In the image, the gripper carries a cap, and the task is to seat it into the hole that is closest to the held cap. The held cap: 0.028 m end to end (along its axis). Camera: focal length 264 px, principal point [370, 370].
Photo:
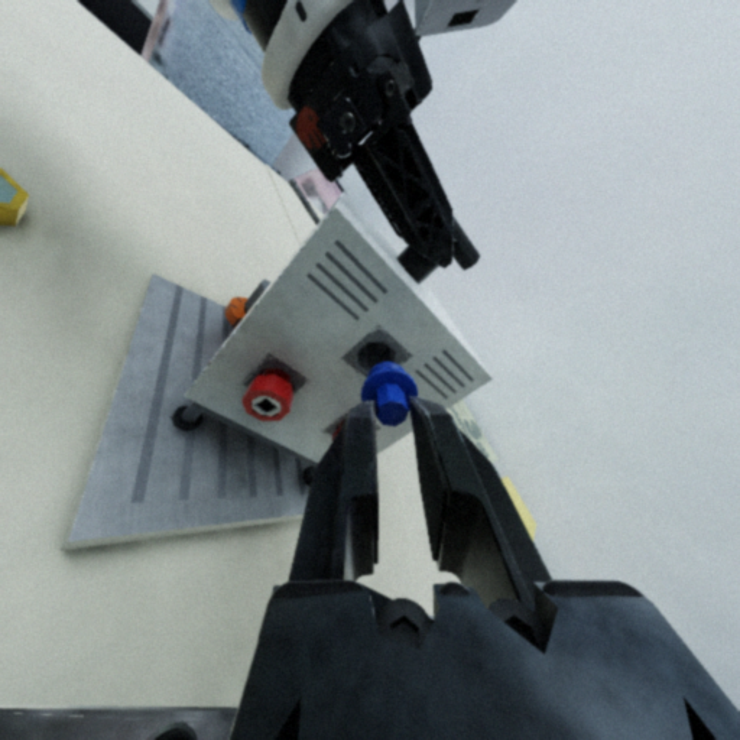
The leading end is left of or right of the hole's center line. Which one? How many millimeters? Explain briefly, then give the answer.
Leading end at [386, 377], hole at [375, 358]
Gap along the axis ≈ 21.3 mm
Pushed straight in, it lands at [382, 352]
Its miss has a component of 7.5 px right
Scale that way ≈ 1.91 px/mm
Offset = 7.5 / 1.91 = 3.9 mm
So: Right, 3.9 mm
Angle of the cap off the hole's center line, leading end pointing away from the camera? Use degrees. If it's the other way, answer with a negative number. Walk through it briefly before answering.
Leading end at [386, 377]
20 mm back along its center line: [390, 402]
If it were straight, that would be at [392, 408]
The difference has a component of 6.2 px closer to the camera
At about 1.84 px/mm, that's 6.2 / 1.84 = 3.4 mm
Its rear end leans asin(3.4 / 20) = 10° that way, so its leading end points farther from the camera
So: 10
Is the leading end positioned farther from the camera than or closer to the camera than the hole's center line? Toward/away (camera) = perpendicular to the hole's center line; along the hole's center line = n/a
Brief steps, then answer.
Leading end at [386, 377], hole at [375, 358]
Gap along the axis ≈ 21.3 mm
Pushed straight in, it lands at [382, 352]
Its miss has a component of 4.3 px closer to the camera
Scale that way ≈ 1.59 px/mm
Offset = 4.3 / 1.59 = 2.7 mm
So: Closer
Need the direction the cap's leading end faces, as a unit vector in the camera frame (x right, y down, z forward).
[-0.02, -0.45, 0.89]
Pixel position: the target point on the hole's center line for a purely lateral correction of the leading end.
[378, 383]
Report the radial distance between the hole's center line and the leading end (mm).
4.8 mm
